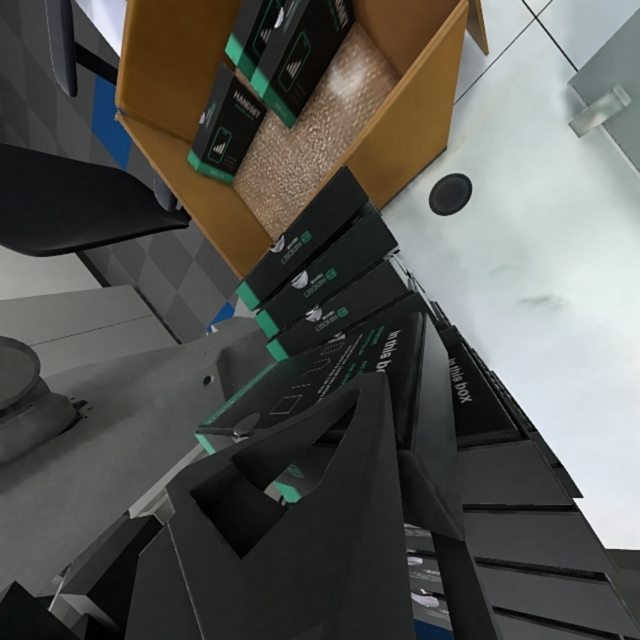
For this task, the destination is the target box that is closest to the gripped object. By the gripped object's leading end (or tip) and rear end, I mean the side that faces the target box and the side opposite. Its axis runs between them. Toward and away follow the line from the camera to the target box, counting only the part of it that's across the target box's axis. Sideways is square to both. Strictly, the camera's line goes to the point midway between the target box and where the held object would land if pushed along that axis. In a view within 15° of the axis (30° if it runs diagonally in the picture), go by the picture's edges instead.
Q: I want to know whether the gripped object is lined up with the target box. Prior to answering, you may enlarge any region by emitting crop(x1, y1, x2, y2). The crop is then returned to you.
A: crop(200, 90, 550, 440)
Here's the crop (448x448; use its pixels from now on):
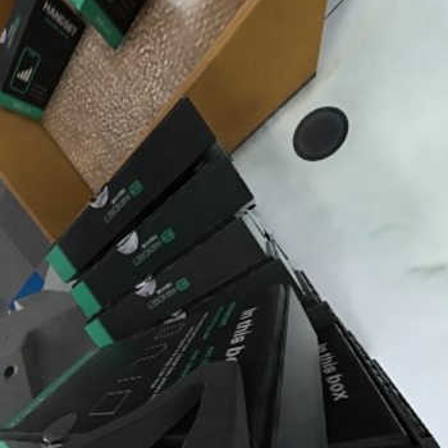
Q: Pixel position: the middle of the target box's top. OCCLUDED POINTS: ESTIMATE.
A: x=186, y=332
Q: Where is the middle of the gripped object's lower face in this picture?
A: x=170, y=344
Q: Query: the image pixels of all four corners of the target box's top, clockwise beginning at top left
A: x=107, y=354, x=279, y=255, x=307, y=298, x=127, y=381
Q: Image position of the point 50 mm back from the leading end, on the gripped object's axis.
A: x=139, y=387
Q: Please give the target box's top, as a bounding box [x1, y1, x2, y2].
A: [107, 255, 307, 381]
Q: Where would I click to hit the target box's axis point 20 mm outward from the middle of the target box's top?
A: x=180, y=342
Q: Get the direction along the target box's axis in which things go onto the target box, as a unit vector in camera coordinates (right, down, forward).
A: [0.39, -0.31, 0.87]
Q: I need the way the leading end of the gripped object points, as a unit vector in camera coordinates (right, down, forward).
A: [0.47, -0.41, 0.78]
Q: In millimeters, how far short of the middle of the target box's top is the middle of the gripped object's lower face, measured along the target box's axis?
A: 33.0 mm
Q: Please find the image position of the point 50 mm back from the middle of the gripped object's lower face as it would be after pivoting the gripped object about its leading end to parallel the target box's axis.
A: x=145, y=383
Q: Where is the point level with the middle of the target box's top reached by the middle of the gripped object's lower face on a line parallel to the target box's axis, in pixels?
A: x=182, y=327
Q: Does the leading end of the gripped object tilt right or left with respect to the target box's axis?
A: Right
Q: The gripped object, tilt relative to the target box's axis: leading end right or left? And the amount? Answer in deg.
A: Right, 2°
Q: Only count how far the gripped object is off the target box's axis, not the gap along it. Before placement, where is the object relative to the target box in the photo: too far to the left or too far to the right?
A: It's too far to the left.
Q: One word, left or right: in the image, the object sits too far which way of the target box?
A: left
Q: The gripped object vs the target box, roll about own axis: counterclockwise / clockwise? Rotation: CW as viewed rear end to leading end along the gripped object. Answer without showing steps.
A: Clockwise
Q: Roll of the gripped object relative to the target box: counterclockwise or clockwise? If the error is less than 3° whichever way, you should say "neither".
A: Clockwise
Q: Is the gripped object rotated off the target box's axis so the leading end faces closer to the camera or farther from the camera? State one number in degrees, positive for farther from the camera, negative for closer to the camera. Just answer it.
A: -9
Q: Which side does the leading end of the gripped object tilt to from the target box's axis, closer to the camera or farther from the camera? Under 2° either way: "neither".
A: Closer
